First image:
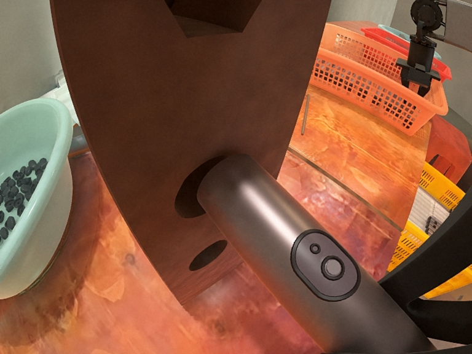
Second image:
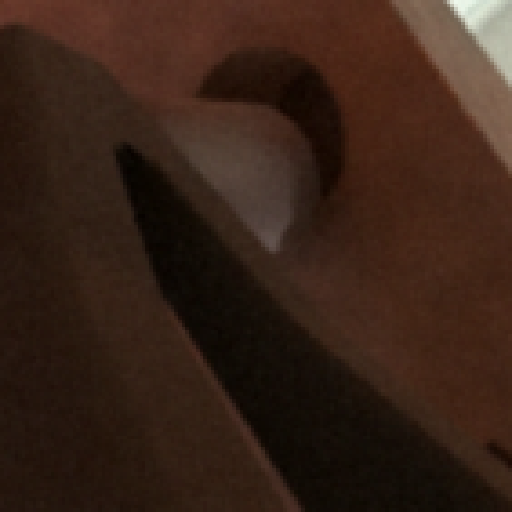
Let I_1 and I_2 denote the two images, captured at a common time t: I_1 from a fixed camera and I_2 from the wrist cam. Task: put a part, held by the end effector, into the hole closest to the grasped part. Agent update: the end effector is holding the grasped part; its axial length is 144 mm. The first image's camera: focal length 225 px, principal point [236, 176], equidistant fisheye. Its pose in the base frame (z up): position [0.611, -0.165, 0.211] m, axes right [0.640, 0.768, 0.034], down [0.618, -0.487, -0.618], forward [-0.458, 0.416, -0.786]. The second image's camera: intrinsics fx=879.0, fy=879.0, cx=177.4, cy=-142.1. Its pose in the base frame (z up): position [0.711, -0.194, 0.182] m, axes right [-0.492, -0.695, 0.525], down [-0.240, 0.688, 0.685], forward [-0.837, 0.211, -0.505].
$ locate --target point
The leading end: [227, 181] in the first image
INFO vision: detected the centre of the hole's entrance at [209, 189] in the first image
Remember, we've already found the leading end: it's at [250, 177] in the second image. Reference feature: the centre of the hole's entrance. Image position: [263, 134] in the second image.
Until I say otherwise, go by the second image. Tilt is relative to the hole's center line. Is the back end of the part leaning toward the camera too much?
Yes
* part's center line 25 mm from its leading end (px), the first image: [278, 239]
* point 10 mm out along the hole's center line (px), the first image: [227, 208]
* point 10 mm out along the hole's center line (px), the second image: [237, 135]
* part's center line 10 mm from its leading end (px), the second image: [225, 180]
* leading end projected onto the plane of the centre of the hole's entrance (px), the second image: [260, 175]
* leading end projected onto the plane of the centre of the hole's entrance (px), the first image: [219, 174]

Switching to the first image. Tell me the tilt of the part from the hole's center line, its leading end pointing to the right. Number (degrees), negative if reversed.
3

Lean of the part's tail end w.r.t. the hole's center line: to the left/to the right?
left
